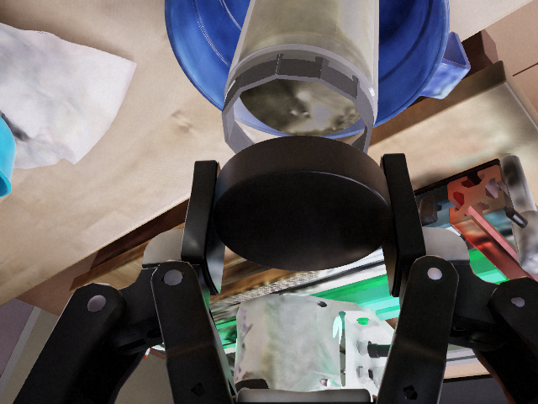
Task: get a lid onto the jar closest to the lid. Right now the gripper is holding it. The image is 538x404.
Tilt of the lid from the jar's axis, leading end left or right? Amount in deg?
left, 7 degrees

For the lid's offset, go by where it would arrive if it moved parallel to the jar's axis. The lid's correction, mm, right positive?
-4 mm

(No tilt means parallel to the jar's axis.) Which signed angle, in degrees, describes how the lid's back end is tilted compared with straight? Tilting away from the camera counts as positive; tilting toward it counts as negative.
-3°

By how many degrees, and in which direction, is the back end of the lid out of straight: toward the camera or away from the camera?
3°, toward the camera

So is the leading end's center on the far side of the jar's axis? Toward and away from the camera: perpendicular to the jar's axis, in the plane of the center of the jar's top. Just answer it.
yes

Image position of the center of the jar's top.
(295, 135)

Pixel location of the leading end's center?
(300, 194)

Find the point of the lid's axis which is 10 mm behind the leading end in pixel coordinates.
(301, 220)

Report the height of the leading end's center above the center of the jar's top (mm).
13 mm

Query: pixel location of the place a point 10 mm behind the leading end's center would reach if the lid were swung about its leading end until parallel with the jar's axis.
(297, 220)

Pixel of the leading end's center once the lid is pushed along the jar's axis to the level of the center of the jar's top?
(305, 161)
